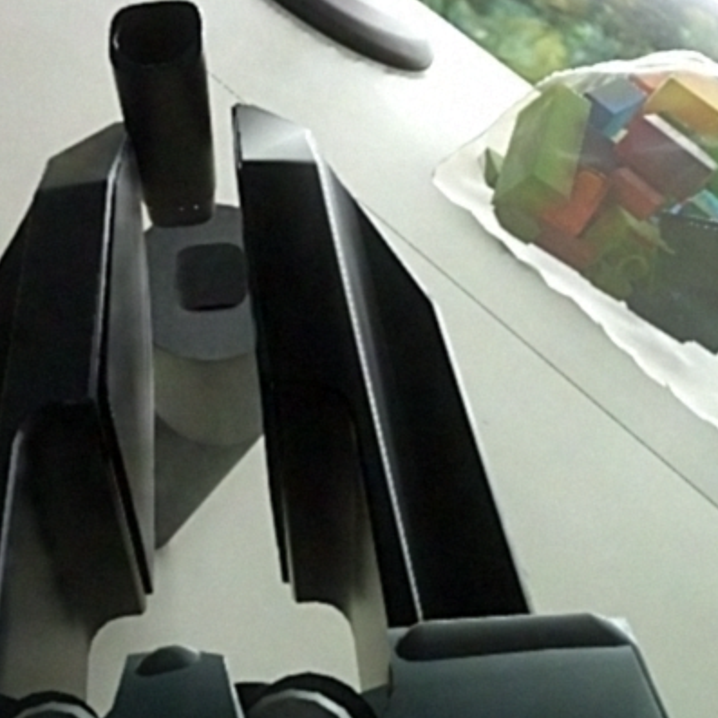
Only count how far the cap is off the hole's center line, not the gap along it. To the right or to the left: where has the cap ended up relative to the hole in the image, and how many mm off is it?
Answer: To the left, 3 mm
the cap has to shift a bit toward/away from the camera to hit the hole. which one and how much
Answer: toward, 3 mm
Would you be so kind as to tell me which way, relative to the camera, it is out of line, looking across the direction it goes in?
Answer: Away from the camera
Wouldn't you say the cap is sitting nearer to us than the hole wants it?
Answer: No
